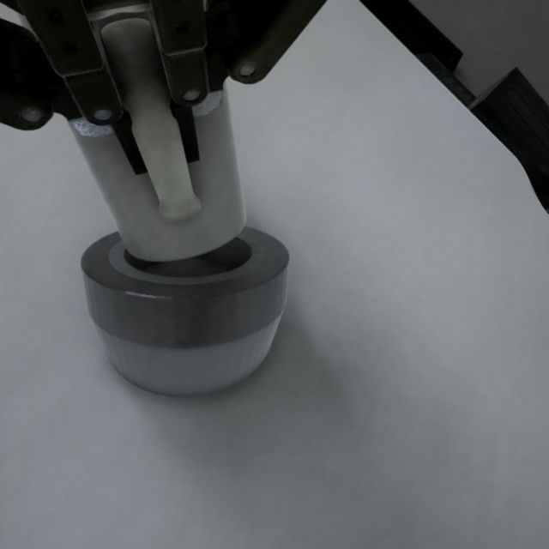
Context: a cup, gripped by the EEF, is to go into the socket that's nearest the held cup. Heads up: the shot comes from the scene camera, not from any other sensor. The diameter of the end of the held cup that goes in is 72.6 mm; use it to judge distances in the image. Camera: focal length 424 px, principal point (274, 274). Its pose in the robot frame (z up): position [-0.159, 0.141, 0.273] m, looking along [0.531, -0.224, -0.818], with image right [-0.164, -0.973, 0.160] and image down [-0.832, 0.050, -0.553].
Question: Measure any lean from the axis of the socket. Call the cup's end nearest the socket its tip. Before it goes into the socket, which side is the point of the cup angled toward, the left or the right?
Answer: It's angled toward the right.
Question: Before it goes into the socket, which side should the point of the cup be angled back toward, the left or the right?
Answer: It should be angled back toward the left.
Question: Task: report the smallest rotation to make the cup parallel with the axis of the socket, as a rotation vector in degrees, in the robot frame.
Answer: [11, 4, -7]
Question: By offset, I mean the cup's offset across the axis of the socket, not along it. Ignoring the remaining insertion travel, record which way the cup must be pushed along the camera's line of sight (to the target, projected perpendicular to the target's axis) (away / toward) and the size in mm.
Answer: Toward, 3 mm
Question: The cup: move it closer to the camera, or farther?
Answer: Closer
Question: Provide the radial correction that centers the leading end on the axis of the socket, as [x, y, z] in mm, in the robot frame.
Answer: [-2.6, -0.8, 1.6]
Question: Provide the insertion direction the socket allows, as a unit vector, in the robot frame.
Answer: [-0.52, 0.00, -0.85]
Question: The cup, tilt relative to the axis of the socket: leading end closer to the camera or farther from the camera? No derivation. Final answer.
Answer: farther
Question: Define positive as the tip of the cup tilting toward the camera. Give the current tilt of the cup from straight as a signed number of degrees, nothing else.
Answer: -5
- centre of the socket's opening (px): (189, 250)
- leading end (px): (187, 231)
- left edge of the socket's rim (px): (123, 252)
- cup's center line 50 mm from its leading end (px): (161, 145)
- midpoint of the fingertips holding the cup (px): (161, 147)
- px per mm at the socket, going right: 1.7
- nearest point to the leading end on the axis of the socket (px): (189, 232)
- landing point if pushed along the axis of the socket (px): (188, 248)
